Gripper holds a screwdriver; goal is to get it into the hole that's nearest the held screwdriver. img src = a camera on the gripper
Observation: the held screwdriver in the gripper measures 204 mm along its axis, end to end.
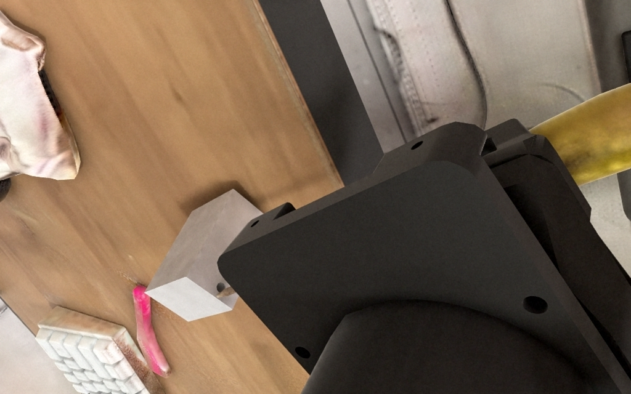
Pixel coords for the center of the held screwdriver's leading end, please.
[217, 296]

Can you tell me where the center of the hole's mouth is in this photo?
[221, 287]

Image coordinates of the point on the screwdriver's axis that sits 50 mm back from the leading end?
[287, 267]

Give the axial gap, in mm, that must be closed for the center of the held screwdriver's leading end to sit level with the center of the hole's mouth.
0.2 mm

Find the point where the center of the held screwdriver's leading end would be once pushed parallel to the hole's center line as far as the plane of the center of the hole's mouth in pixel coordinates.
[217, 296]

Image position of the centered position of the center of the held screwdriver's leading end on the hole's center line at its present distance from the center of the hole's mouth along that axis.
[221, 287]

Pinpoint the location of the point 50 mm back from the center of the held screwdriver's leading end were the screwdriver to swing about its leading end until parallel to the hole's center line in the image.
[279, 277]

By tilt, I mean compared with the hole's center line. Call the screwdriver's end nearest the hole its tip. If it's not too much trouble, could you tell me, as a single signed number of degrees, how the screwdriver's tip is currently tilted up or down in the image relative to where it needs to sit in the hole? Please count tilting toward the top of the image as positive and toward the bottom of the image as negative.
-4°

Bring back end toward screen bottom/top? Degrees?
Toward screen bottom, 4°

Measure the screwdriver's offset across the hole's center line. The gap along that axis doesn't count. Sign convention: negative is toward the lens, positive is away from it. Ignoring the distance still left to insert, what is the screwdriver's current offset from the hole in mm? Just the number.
-3.5

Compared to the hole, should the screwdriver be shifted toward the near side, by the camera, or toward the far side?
Toward the far side, 3.5 mm.

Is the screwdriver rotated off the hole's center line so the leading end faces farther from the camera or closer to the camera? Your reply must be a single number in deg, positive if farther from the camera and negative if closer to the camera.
-8

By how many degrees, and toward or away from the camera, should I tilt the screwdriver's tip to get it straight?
8 degrees, away from the camera.
